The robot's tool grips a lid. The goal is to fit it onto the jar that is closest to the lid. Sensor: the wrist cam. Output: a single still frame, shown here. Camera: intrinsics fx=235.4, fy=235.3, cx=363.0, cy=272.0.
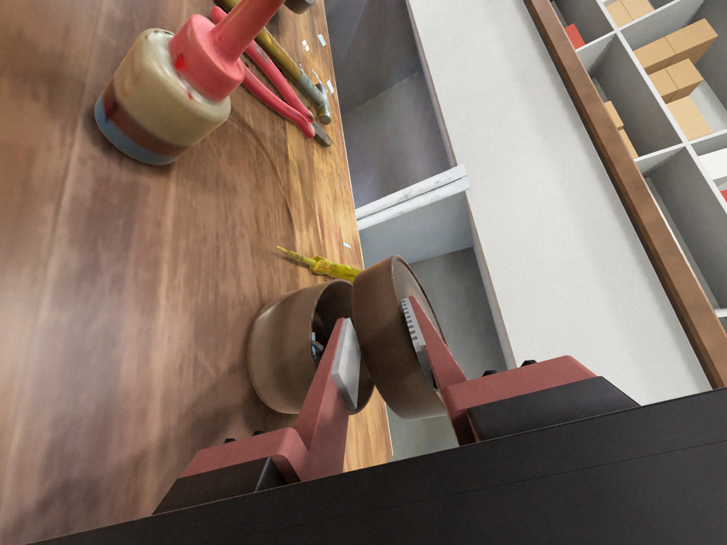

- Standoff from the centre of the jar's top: 34.3 mm
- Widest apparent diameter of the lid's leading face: 157 px
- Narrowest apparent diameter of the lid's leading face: 53 px
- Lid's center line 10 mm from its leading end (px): (404, 331)

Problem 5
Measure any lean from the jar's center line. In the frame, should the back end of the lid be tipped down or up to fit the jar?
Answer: down

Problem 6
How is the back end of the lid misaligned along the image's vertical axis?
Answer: Tilted up
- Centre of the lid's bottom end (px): (391, 336)

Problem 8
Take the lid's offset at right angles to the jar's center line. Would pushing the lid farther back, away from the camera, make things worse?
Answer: No

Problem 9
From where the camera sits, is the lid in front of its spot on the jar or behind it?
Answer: in front
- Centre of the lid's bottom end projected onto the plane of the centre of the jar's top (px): (347, 342)
